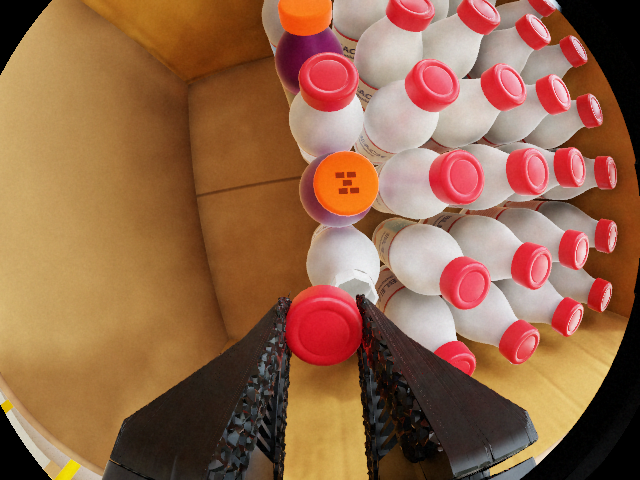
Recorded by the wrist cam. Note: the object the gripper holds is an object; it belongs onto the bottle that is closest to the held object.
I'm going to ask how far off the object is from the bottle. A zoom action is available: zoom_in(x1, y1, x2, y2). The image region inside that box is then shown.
zoom_in(260, 250, 430, 420)
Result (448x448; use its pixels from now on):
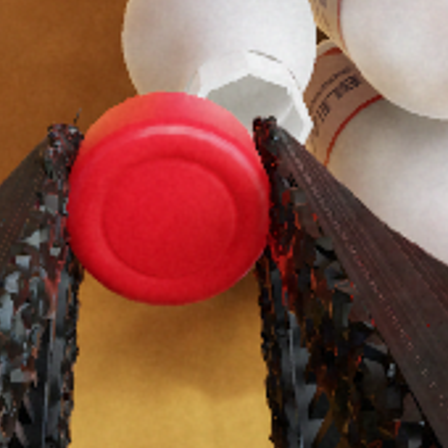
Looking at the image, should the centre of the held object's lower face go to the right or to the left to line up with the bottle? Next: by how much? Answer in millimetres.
15 mm right
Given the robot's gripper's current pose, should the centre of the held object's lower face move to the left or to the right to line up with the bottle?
Right
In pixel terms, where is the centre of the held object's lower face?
(167,183)
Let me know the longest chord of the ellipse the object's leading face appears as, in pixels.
191
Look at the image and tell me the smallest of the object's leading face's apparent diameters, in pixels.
174
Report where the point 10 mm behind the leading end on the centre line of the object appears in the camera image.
(168,209)
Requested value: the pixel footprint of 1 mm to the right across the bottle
5.4
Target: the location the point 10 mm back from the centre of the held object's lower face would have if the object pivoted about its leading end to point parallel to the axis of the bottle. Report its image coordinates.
(168,216)
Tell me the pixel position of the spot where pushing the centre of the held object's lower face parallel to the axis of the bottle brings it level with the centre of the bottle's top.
(166,130)
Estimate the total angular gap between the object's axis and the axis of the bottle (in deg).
6
